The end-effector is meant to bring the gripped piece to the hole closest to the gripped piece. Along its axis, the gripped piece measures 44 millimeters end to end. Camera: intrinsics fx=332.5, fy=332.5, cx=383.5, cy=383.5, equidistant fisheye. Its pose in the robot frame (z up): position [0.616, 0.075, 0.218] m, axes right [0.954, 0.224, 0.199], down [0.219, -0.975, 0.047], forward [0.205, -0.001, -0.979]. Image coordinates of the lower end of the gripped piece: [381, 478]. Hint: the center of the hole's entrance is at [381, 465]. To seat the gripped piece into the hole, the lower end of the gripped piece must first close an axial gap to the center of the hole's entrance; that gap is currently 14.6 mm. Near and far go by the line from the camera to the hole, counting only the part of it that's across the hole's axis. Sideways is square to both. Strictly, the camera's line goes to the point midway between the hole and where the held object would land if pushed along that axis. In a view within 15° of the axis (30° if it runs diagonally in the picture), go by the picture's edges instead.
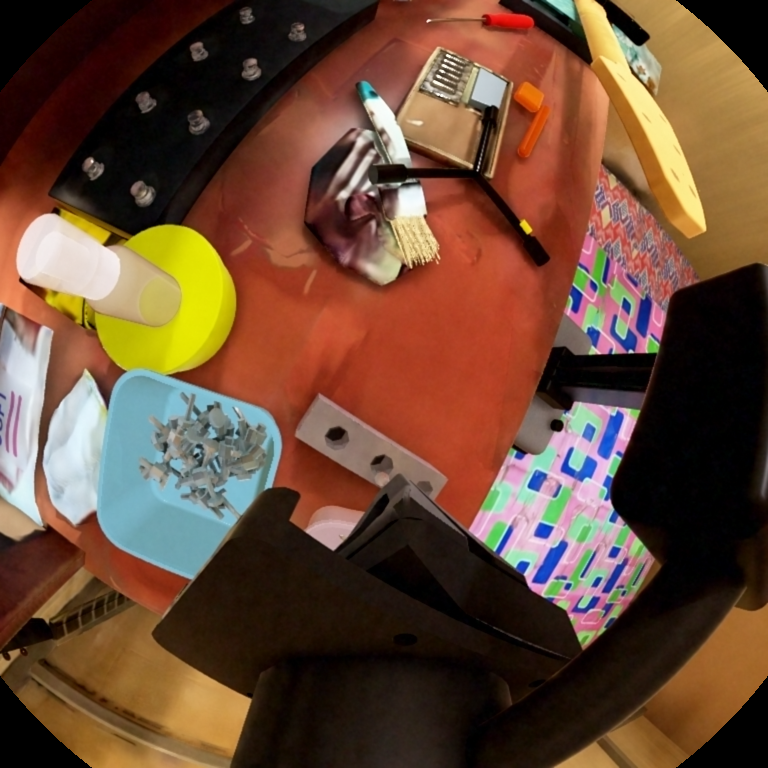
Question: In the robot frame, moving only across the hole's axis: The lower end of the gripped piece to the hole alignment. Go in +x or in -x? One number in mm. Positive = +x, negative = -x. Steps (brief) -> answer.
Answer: Move right ≈ 4.1 mm, along [0.72, 0.69, 0.00]
Move away from the camera ≈ -0.7 mm, along [0.69, -0.72, 0.00]
x: 4.1 × 0.72 + -0.7 × 0.69 = 2.5 mm
Final answer: 2.5

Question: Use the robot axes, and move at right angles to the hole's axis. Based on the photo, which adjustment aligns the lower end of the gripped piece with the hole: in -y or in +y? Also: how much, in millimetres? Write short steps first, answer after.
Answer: Move right ≈ 4.1 mm, along [0.72, 0.69, 0.00]
Move away from the camera ≈ -0.7 mm, along [0.69, -0.72, 0.00]
y: 4.1 × 0.69 + -0.7 × -0.72 = 3.3 mm
Final answer: +y, 3.3 mm

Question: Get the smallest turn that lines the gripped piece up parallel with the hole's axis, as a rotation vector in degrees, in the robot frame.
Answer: [8, 0, 0]

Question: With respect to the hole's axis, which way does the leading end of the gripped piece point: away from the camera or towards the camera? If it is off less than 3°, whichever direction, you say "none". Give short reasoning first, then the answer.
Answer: Leading end at [381, 478]
10 mm back along its center line: [385, 482]
If it were straight, that would be at [385, 484]
The difference has a component of 1.7 px towards the camera
At about 1.78 px/mm, that's 1.7 / 1.78 = 1.0 mm
Its back end leans asin(1.0 / 10) = 6° that way, so its leading end points away from the camera
Final answer: Away

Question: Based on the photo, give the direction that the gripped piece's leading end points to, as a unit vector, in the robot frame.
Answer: [0.00, -0.13, -0.99]

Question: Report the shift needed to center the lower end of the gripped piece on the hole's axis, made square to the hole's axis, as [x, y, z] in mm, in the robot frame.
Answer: [2.5, 3.3, 0.0]

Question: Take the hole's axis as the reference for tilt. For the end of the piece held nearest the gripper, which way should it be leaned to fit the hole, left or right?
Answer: left

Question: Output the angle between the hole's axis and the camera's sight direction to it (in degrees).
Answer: 20°

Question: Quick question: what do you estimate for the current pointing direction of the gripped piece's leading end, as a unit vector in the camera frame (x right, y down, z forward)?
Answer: [-0.22, 0.08, 0.97]

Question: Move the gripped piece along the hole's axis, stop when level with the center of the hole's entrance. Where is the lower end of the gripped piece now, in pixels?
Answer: [376, 470]
